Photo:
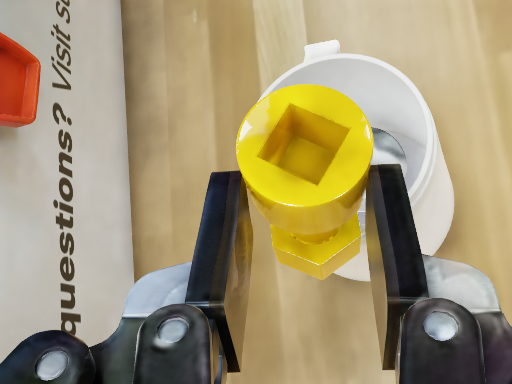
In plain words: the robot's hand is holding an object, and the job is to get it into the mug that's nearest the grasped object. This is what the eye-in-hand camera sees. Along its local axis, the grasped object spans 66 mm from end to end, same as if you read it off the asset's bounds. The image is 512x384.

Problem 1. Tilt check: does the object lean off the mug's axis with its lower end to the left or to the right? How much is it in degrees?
left, 11°

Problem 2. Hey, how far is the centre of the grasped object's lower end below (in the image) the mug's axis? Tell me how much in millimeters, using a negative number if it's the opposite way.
+32.1

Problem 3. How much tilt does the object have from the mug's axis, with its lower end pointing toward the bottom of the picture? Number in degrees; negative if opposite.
+5

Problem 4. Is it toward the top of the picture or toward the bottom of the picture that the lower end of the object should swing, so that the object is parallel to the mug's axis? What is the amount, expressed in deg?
up, 5°

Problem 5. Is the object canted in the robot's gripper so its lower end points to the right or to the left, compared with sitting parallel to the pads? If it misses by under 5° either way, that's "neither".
neither
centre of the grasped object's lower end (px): (316, 235)
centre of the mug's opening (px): (332, 141)
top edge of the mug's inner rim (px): (329, 59)
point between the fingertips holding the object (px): (307, 199)
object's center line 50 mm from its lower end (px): (308, 173)
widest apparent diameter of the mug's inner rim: 183 px
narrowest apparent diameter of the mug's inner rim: 166 px
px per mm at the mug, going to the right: 3.0
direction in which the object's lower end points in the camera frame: [0.13, 0.36, 0.92]
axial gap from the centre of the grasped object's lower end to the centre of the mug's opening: 3.8 mm
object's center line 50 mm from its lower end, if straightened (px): (268, 192)
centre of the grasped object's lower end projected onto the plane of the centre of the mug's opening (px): (319, 237)
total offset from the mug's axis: 32.6 mm
